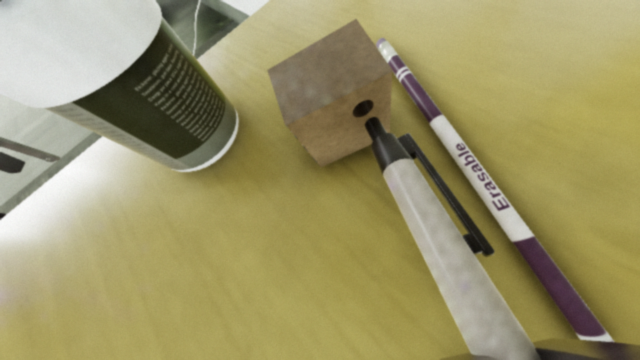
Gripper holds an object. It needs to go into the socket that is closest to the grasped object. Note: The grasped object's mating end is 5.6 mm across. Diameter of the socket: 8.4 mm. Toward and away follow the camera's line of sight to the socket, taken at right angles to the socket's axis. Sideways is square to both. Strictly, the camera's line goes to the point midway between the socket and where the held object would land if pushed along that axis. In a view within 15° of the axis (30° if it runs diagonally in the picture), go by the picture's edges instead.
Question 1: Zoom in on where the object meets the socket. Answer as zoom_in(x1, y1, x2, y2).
zoom_in(300, 70, 430, 200)
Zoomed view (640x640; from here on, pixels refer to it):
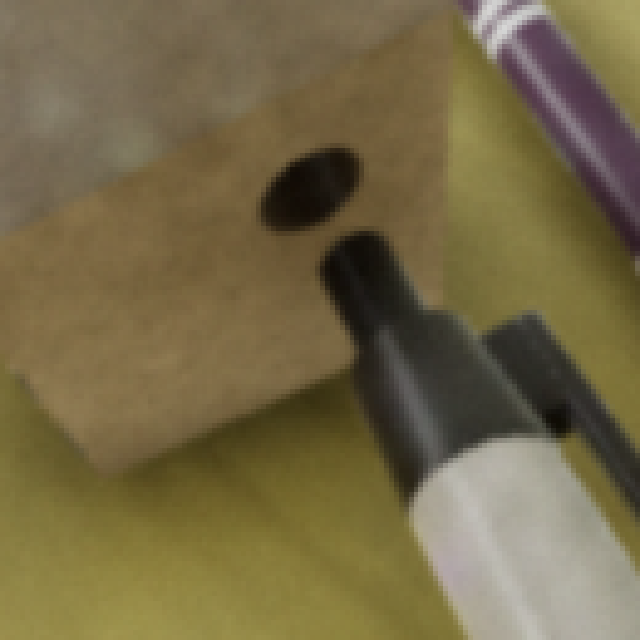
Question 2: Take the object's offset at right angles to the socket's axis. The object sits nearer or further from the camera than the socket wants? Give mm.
Further, 1.8 mm.
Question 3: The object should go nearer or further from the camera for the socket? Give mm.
Nearer, 1.8 mm.
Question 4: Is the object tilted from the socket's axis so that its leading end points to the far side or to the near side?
far side
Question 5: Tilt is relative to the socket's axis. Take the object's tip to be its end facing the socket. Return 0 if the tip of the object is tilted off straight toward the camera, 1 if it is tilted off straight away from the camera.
1
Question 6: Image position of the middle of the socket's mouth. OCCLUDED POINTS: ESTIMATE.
[310, 192]
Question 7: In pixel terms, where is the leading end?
[352, 258]
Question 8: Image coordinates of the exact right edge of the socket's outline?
[360, 159]
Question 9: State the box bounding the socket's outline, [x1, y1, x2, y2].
[258, 147, 362, 232]
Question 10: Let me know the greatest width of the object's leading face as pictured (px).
78 px
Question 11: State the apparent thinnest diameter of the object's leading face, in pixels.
54 px
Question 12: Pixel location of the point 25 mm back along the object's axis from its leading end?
[491, 504]
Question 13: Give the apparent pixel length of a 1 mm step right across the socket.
13.8
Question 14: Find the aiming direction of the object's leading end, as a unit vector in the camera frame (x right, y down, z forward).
[-0.18, -0.77, 0.61]
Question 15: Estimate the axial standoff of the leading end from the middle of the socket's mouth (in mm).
6.0 mm
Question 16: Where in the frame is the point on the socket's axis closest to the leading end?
[342, 250]
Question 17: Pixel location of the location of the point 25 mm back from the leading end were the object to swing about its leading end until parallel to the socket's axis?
[509, 543]
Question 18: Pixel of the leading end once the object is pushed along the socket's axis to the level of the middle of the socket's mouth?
[320, 201]
